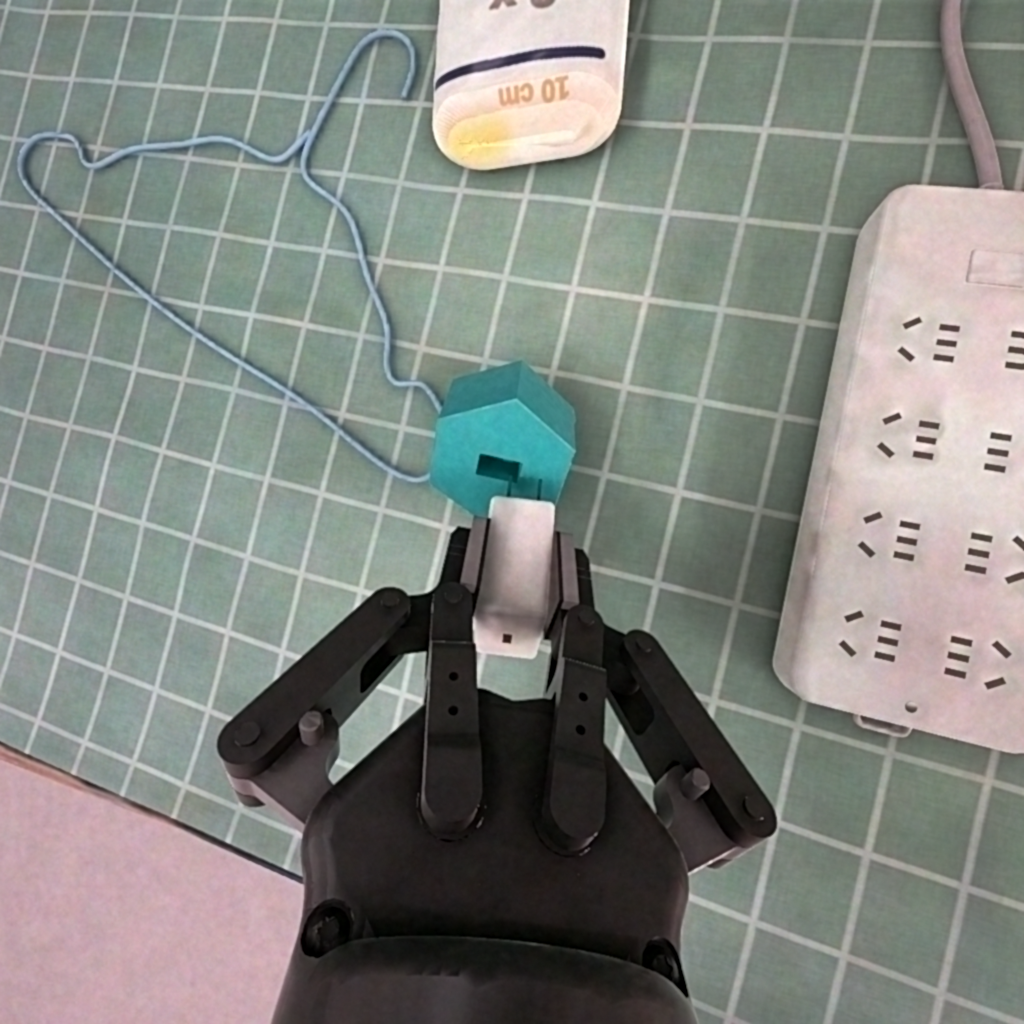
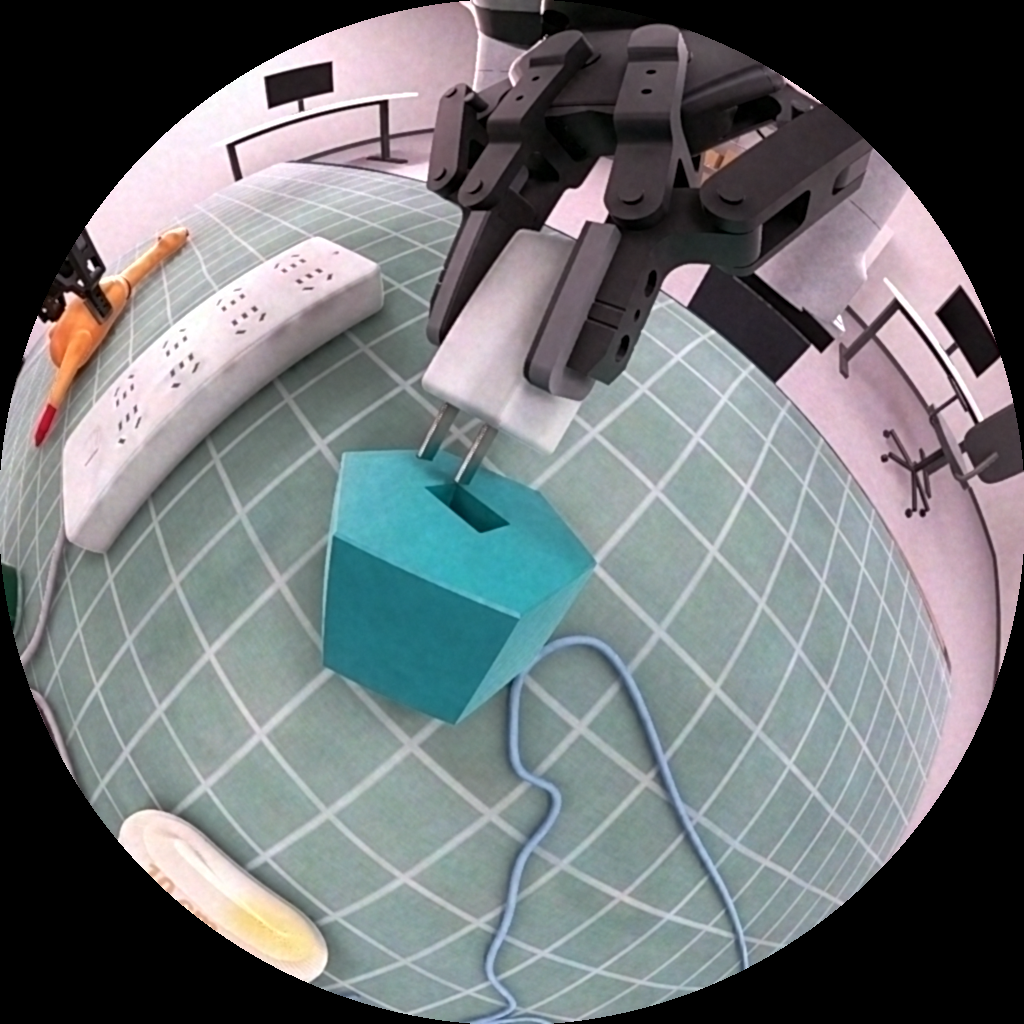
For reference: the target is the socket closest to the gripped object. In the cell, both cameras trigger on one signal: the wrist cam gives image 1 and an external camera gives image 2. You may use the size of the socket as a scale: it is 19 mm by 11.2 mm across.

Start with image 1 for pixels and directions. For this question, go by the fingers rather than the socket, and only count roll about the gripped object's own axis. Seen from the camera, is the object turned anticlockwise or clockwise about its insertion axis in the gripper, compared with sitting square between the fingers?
Anticlockwise
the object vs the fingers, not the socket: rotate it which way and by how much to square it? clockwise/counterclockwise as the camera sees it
clockwise, 7°
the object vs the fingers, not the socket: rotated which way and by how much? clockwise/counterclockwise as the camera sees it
counterclockwise, 7°
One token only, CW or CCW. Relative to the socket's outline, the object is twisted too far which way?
CCW
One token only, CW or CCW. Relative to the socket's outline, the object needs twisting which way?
CW
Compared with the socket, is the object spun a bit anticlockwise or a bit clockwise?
anticlockwise
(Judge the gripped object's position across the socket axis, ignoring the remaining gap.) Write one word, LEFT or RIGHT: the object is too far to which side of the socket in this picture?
RIGHT
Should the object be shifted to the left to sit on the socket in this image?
Yes
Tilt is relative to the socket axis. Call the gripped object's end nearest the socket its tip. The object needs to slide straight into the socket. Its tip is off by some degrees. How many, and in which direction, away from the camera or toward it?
14 degrees, toward the camera.
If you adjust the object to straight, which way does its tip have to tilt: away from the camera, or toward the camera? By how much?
Away from the camera, 14 degrees
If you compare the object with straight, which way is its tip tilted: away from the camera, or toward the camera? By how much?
Toward the camera, 14 degrees
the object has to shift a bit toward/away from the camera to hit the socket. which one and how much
toward, 3 mm
